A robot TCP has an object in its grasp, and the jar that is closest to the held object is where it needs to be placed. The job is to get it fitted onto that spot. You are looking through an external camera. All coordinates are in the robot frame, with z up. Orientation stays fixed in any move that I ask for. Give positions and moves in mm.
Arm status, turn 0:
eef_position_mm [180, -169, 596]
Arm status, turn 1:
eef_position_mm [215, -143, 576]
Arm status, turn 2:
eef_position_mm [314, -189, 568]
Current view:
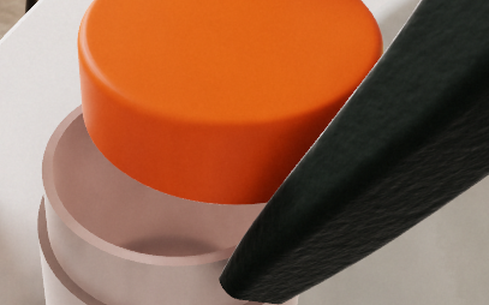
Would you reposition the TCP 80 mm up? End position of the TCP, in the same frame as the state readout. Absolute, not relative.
[314, -189, 648]

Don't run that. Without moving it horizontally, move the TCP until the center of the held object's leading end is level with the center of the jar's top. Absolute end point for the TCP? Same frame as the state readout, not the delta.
[314, -189, 558]

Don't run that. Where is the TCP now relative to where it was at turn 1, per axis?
[99, -46, -8]
